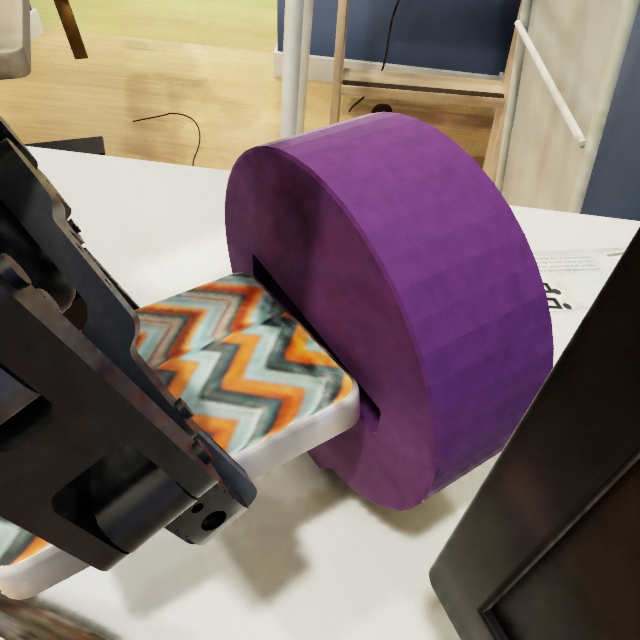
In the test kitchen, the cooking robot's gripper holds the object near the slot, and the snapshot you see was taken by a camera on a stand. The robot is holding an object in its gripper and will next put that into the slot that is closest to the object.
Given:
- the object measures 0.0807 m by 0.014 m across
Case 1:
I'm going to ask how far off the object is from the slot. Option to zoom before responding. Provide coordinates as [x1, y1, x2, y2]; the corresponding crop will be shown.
[100, 200, 410, 510]
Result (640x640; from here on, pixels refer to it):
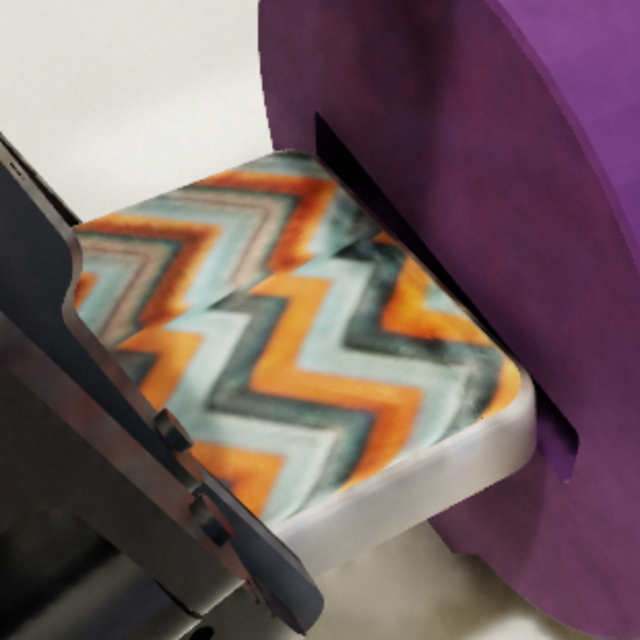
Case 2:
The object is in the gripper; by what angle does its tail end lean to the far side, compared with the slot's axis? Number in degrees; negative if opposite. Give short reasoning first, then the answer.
If it were straight, the object would be seen about 69° from end-on
It's seen about 70° from end-on
Its tail end leans 70 - 69 = 1° to the far side, so its leading end points to the near side
Answer: 1
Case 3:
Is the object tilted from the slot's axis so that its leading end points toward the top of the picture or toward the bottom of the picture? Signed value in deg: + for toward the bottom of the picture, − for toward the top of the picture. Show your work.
Leading end at (415, 279)
30 mm back along its center line: (251, 351)
If it were straight, that would be at (252, 352)
The difference has a component of 1.2 px toward the top of the picture
At about 6.34 px/mm, that's 1.2 / 6.34 = 0.2 mm
Its tail end leans asin(0.2 / 30) = 0° that way
Answer: 0
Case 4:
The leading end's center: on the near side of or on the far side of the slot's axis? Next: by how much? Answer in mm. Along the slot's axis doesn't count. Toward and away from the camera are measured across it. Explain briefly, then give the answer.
Leading end at (415, 279), slot at (430, 283)
Gap along the axis ≈ 2.5 mm
Pushed straight in, it lands at (428, 273)
Its miss has a component of 1.4 px to the near side
Scale that way ≈ 2.16 px/mm
Offset = 1.4 / 2.16 = 0.6 mm
Answer: near side, 0.6 mm
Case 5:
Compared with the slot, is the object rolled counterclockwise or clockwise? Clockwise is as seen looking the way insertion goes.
counterclockwise
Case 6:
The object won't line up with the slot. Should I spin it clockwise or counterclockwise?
Spin it 11° clockwise.
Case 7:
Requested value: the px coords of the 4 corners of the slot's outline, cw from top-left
(314, 107), (581, 436), (568, 490), (317, 167)
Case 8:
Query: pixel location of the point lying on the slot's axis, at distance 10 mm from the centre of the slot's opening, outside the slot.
(379, 306)
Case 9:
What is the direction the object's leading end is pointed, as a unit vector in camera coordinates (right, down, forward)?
[0.85, -0.37, 0.38]
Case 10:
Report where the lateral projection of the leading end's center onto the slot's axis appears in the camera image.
(418, 288)
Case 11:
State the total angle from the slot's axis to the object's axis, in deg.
1°
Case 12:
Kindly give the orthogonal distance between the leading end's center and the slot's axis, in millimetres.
1.8 mm
